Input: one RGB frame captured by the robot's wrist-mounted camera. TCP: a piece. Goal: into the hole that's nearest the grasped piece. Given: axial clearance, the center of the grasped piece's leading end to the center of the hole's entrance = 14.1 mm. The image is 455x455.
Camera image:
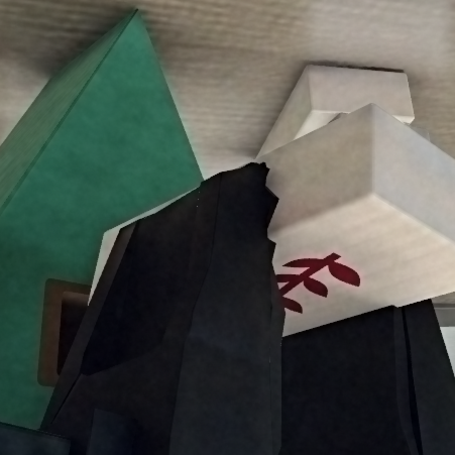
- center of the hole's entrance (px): (129, 342)
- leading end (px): (161, 296)
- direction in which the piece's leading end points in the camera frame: [-0.70, 0.39, 0.60]
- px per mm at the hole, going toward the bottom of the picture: 5.5
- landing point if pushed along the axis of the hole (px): (116, 315)
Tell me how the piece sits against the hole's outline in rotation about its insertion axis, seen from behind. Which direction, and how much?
Clockwise, 10.1 degrees
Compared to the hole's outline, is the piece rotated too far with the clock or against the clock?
with
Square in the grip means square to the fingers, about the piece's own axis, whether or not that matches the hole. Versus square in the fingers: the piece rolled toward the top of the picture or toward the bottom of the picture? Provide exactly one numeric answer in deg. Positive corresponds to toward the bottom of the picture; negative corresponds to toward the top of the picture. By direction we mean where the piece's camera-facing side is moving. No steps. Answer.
-2.1
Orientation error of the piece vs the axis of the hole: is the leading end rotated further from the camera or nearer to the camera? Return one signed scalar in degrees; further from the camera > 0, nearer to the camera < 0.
-0.2
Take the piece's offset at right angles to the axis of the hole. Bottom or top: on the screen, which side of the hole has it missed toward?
top
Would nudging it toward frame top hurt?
Yes
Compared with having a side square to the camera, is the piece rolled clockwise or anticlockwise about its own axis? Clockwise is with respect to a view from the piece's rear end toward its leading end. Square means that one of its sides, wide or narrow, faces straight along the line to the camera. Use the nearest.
clockwise
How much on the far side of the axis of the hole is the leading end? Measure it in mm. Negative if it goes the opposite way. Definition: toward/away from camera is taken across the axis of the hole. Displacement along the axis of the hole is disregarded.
-1
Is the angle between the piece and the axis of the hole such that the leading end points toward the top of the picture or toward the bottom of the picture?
up
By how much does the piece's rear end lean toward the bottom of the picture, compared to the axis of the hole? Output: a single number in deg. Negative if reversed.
1.7
